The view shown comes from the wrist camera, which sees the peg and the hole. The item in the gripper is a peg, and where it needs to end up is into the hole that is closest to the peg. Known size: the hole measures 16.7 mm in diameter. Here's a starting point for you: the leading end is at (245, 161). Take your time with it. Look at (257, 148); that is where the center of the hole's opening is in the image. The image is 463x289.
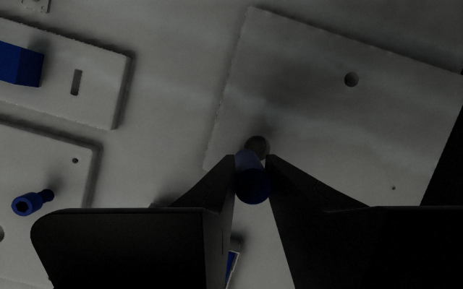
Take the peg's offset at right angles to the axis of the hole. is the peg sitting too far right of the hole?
no
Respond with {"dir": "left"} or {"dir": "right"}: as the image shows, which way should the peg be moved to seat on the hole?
{"dir": "right"}
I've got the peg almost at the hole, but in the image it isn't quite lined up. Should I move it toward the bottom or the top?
top
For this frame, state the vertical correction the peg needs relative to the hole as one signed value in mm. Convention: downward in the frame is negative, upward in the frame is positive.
+7.7 mm
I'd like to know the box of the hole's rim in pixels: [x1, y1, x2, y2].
[244, 135, 270, 161]
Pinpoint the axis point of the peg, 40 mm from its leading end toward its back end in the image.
(251, 180)
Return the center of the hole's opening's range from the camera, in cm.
14.6 cm
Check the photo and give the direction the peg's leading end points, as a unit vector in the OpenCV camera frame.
[0.00, -0.15, 0.99]
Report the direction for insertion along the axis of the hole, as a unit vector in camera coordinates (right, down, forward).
[-0.02, -0.14, 0.99]
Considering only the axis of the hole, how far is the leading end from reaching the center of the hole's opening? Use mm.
Unclear when looking along the axis: probably 0 to 9 mm. A look from the side would help.
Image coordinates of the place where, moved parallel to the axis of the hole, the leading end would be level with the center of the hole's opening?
(245, 160)
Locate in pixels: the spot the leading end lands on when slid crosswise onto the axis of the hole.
(257, 149)
